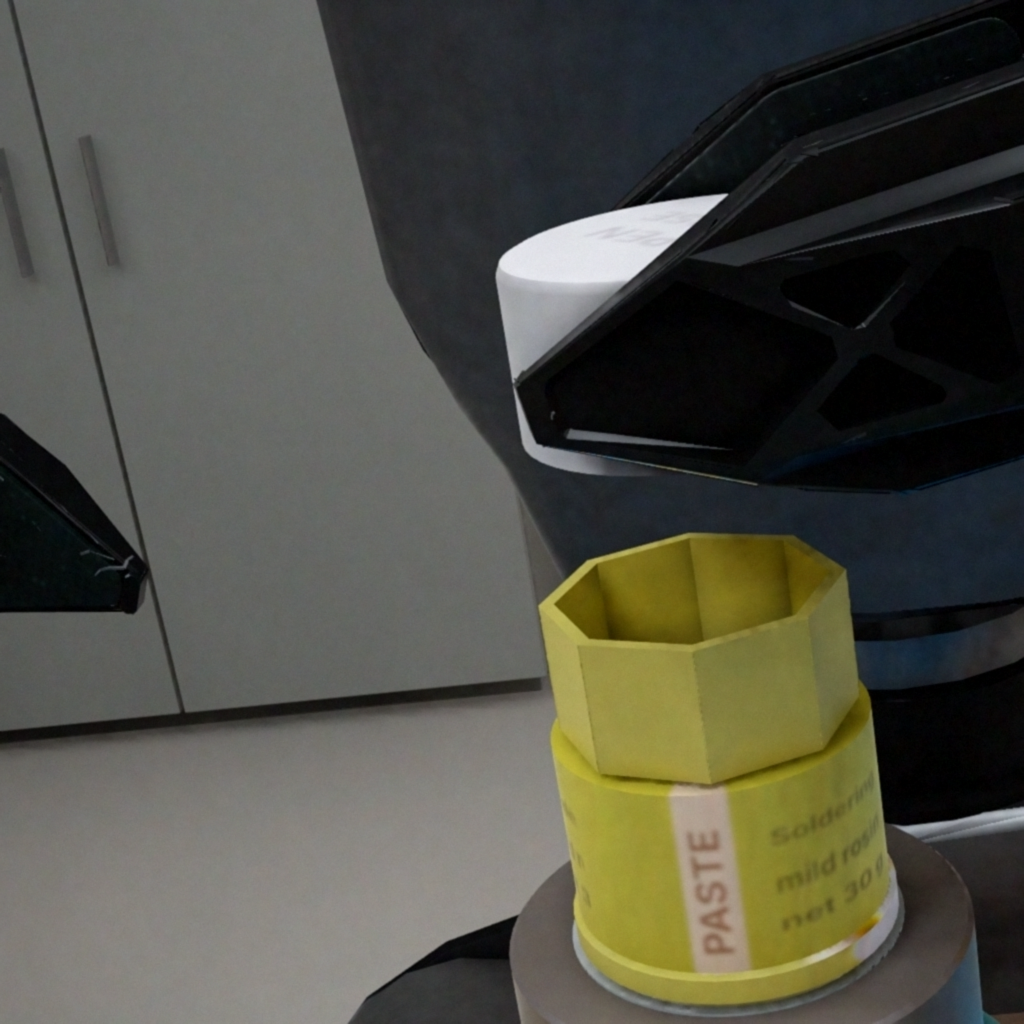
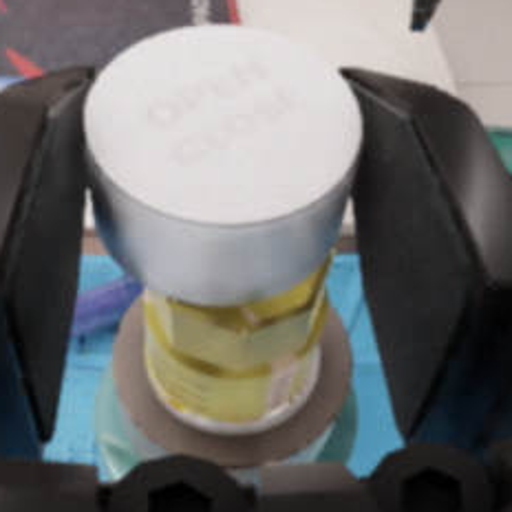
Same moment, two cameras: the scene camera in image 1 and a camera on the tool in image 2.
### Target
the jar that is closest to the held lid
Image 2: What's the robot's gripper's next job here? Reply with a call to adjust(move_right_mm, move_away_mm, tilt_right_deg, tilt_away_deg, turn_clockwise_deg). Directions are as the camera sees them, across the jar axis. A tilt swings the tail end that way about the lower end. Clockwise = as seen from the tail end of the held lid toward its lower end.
adjust(3.9, 4.0, -1, 0, 0)
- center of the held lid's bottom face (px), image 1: (704, 413)
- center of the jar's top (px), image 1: (690, 587)
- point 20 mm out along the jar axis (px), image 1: (663, 395)
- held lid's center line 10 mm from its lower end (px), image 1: (691, 310)
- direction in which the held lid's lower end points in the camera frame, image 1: [0.15, 0.93, 0.32]
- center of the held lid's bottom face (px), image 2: (218, 197)
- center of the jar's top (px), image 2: (240, 251)
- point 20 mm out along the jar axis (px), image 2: (248, 172)
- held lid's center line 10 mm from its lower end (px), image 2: (221, 149)
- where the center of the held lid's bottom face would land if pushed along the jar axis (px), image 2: (214, 271)
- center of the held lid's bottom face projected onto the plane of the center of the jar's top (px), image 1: (728, 599)
